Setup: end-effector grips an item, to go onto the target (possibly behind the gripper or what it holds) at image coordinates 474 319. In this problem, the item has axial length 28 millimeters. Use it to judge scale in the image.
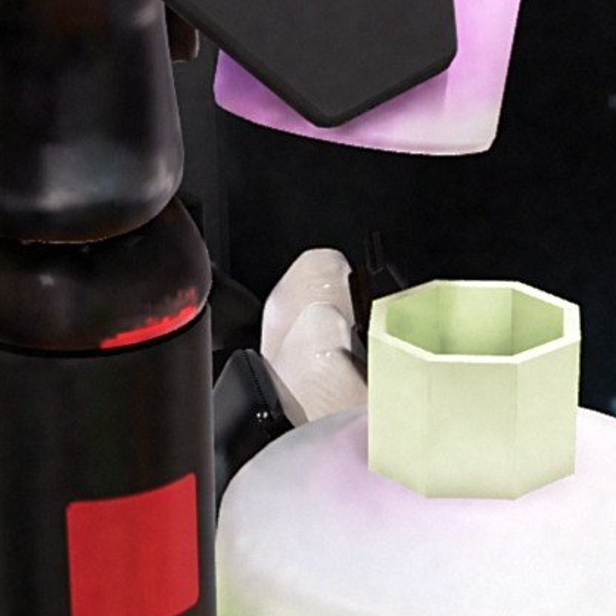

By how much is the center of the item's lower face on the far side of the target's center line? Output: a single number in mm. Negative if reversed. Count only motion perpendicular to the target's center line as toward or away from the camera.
-0.6
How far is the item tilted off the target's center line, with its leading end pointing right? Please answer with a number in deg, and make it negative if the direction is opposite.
-10
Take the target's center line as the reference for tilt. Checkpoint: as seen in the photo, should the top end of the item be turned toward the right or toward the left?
left
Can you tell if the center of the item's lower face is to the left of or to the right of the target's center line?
Left
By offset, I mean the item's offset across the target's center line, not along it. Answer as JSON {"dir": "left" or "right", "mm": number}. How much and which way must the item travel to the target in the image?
{"dir": "right", "mm": 12.1}
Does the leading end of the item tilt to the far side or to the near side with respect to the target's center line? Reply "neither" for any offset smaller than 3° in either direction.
Near side
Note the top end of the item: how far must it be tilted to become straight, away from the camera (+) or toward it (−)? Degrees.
-11°
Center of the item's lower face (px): (352, 126)
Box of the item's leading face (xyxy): [211, 96, 492, 158]
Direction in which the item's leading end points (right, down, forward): [-0.17, 0.96, 0.21]
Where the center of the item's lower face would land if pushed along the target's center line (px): (353, 320)
